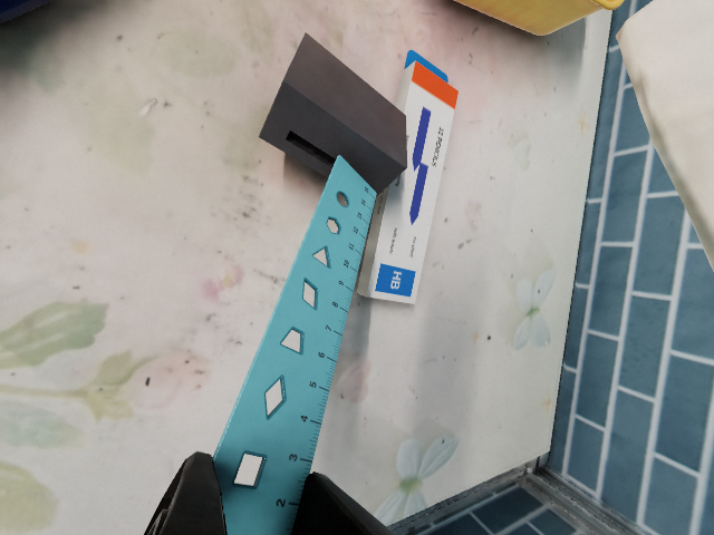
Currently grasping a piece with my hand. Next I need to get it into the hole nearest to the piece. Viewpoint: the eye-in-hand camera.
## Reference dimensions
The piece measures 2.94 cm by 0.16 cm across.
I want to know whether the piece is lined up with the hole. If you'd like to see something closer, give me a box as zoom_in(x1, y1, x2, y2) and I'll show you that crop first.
zoom_in(190, 80, 510, 400)
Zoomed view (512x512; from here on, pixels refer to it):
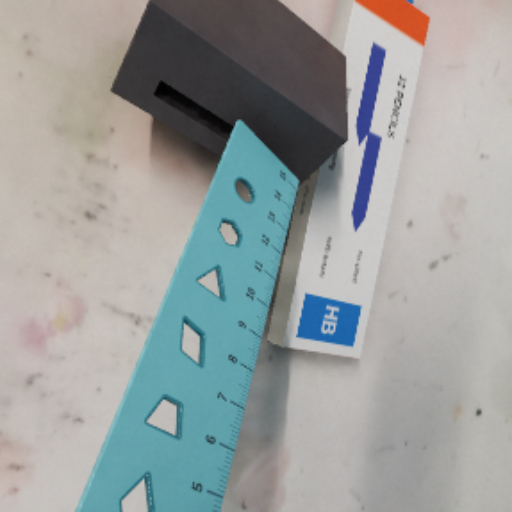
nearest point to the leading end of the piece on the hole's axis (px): [197, 137]
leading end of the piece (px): [269, 152]
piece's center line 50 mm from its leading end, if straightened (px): [255, 273]
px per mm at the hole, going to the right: 3.0
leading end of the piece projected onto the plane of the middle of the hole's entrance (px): [272, 131]

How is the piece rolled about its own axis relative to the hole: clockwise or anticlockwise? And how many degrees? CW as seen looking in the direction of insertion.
clockwise, 11 degrees

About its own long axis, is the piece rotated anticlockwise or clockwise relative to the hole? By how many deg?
clockwise, 11 degrees
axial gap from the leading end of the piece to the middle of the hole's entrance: 11.0 mm
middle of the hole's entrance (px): [203, 116]

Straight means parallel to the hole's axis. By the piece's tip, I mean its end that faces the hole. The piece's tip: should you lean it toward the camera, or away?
toward

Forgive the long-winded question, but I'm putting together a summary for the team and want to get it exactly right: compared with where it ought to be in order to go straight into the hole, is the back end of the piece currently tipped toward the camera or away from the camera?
Toward
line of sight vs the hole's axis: 37 degrees
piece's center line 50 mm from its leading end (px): [233, 265]
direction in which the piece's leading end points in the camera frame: [0.19, -0.80, 0.57]
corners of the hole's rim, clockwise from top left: [160, 80], [250, 136], [240, 148], [152, 94]
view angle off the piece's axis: 37 degrees
